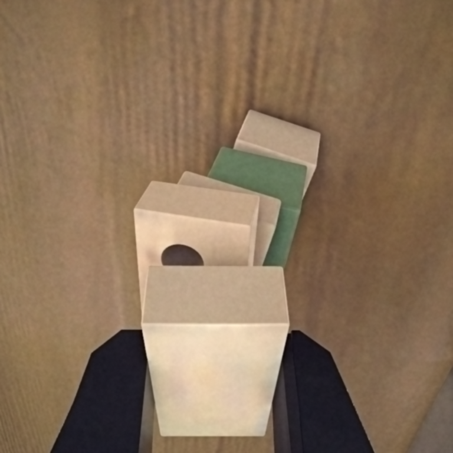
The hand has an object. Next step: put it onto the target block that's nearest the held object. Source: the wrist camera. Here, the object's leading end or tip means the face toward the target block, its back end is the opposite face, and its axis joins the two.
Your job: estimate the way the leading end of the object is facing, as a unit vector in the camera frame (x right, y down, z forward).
[-0.02, -0.73, 0.68]

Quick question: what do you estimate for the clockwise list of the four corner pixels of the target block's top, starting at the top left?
[131, 207], [252, 225], [238, 385], [143, 367]

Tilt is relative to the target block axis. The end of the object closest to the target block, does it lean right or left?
It leans left.

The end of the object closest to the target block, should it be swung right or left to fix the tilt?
It should be swung right.

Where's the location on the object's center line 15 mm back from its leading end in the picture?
[213, 390]

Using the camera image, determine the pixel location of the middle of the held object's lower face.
[213, 335]

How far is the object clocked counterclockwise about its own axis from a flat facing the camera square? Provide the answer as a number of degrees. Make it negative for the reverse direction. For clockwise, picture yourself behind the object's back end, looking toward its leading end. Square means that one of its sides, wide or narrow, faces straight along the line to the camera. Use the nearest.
-1

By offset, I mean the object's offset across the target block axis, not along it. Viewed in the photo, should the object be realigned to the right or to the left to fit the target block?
Left

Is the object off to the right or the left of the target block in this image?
The right

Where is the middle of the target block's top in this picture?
[190, 306]

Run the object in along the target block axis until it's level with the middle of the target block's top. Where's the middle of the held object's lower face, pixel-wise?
[221, 310]

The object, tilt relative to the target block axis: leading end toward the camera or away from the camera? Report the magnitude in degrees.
Toward, 9 degrees

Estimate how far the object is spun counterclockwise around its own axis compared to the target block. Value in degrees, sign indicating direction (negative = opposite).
0

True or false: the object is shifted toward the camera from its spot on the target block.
True

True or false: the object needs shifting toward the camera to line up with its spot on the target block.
False
